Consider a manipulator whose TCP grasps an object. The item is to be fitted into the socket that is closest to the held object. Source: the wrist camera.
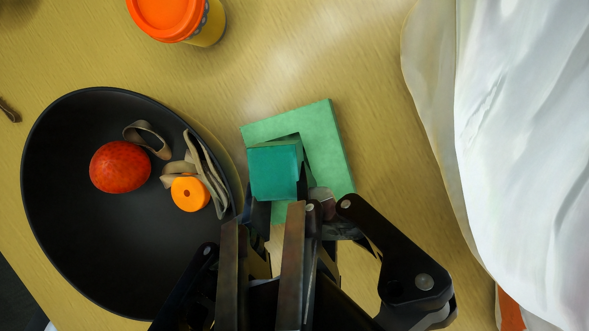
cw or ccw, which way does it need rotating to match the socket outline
ccw

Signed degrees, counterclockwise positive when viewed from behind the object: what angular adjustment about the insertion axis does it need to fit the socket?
+12

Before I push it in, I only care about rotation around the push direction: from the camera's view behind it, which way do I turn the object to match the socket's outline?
Counterclockwise

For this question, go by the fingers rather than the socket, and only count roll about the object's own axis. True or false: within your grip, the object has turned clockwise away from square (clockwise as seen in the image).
True

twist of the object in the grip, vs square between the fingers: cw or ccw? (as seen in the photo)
cw
